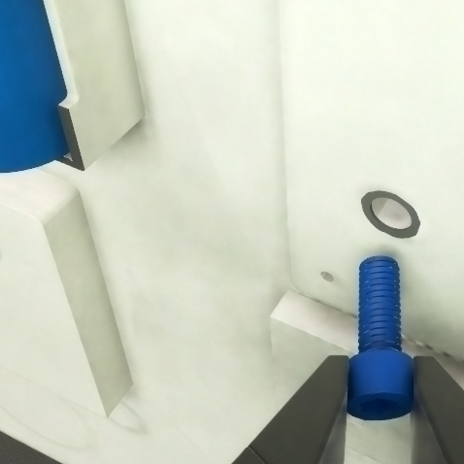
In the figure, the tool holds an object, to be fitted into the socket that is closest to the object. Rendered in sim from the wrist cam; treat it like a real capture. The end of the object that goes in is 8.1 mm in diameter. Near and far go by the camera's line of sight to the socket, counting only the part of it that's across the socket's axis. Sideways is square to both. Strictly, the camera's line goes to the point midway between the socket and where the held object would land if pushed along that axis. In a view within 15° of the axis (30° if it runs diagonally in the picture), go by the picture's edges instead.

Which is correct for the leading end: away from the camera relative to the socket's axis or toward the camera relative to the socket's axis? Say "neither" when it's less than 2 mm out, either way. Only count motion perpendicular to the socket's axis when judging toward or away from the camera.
away

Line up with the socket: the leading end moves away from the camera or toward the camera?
toward

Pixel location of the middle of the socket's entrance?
[390, 214]

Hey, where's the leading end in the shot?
[379, 266]

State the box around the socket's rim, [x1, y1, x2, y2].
[370, 197, 411, 231]

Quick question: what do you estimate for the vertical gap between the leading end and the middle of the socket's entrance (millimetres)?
5

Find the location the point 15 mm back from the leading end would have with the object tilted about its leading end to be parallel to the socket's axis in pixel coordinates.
[344, 326]

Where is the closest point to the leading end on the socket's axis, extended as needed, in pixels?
[378, 233]
